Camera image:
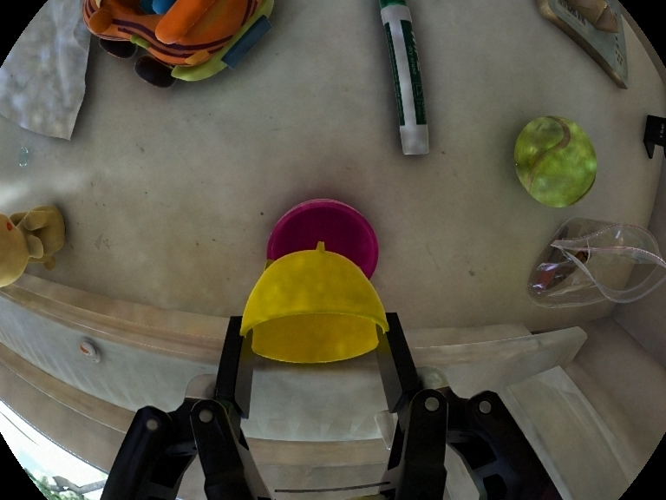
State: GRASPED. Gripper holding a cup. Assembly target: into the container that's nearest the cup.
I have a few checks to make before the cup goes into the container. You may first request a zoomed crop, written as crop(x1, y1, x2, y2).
crop(150, 130, 390, 370)
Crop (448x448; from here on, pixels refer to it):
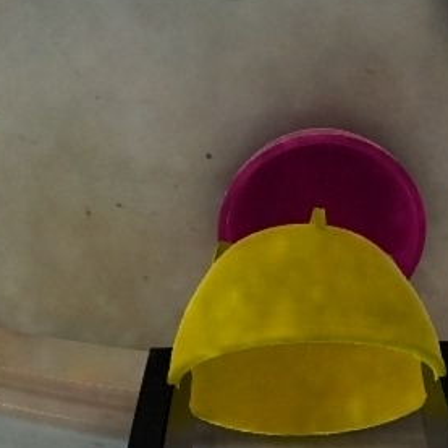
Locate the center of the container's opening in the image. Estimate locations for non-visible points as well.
(323, 239)
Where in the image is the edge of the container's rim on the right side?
(419, 230)
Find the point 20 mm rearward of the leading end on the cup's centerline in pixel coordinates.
(305, 339)
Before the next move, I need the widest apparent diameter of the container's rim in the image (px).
195
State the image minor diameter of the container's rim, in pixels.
175
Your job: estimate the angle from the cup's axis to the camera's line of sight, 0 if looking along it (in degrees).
55
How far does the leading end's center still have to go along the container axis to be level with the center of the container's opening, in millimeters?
15 mm
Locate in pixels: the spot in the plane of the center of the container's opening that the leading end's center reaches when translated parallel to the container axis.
(300, 240)
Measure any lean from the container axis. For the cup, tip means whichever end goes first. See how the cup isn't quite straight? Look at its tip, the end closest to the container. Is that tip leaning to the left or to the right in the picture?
Right
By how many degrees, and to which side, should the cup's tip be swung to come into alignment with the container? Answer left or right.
2 degrees, left
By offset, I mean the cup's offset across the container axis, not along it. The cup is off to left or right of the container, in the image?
Left
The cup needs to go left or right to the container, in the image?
Right
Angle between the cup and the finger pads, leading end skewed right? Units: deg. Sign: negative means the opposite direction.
0
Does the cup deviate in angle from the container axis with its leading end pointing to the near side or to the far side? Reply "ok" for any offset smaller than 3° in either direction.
Near side
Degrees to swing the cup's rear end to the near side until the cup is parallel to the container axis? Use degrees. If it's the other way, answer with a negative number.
25
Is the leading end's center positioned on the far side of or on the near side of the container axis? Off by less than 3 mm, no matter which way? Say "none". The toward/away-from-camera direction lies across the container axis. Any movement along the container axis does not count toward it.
none
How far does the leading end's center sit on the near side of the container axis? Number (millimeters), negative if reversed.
0
